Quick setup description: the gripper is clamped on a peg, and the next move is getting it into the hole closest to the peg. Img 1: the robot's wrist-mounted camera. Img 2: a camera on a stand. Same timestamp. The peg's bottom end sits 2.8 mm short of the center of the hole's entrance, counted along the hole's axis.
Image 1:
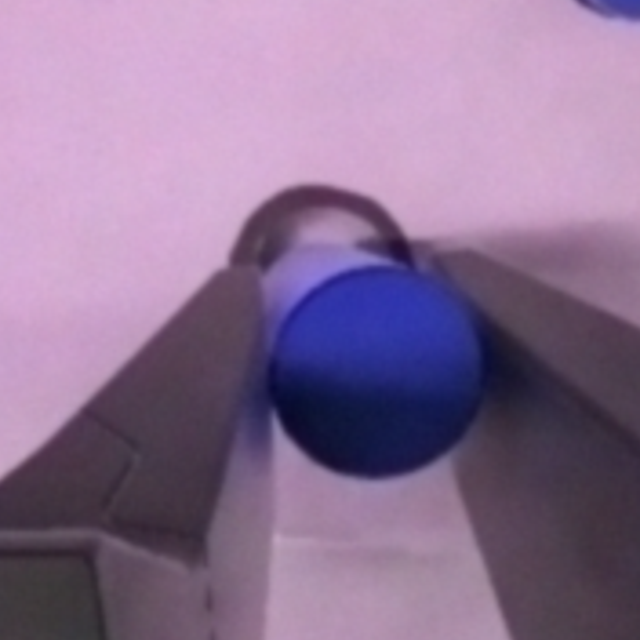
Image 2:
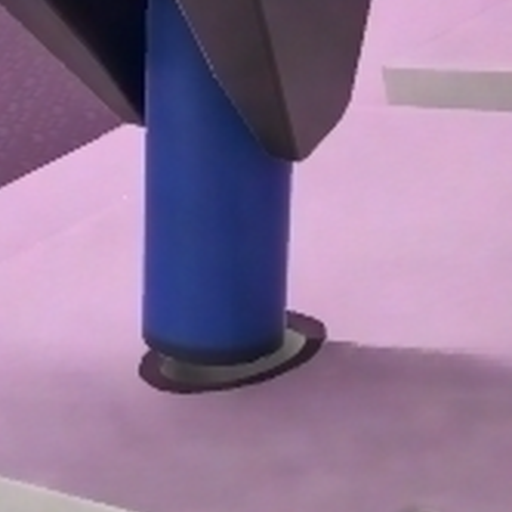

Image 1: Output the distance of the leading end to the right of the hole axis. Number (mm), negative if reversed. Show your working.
Leading end at (323, 312), hole at (321, 279)
Gap along the axis ≈ 2.8 mm
Pushed straight in, it lands at (326, 306)
Its miss has a component of 4.8 px to the right
Scale that way ≈ 8.64 px/mm
Offset = 4.8 / 8.64 = 0.6 mm
So: 0.6
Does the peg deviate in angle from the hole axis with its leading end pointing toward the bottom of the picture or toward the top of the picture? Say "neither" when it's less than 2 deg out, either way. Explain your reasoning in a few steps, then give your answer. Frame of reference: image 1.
Leading end at (323, 312)
30 mm back along its center line: (350, 343)
If it were straight, that would be at (291, 392)
The difference has a component of 49.1 px toward the top of the picture
At about 10.62 px/mm, that's 49.1 / 10.62 = 4.6 mm
Its tail end leans asin(4.6 / 30) = 9° that way, so its leading end points toward the bottom of the picture
So: Down
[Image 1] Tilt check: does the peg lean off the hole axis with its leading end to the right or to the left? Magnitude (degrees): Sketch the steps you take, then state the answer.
Leading end at (323, 312)
30 mm back along its center line: (350, 343)
If it were straight, that would be at (291, 392)
The difference has a component of 57.0 px to the right
At about 11.22 px/mm, that's 57.0 / 11.22 = 5.1 mm
Its tail end leans asin(5.1 / 30) = 10° that way, so its leading end points to the left
So: Left, 10 deg
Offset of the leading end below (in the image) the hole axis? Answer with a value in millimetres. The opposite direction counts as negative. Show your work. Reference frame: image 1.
Leading end at (323, 312), hole at (321, 279)
Gap along the axis ≈ 2.8 mm
Pushed straight in, it lands at (326, 306)
Its miss has a component of 26.2 px toward the bottom of the picture
Scale that way ≈ 8.37 px/mm
Offset = 26.2 / 8.37 = 3.1 mm
So: 3.1
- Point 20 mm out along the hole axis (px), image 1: (302, 323)
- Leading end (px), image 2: (212, 340)
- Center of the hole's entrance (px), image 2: (231, 350)
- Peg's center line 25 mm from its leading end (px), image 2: (219, 125)
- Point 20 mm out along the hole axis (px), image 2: (195, 186)
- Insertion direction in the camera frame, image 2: [0.23, 0.91, 0.35]
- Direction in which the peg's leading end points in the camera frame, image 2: [0.01, 0.93, 0.37]
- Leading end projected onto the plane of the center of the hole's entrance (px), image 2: (217, 362)
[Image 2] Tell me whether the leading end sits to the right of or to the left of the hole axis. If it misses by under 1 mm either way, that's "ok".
Left
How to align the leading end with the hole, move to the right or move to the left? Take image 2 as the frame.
Right
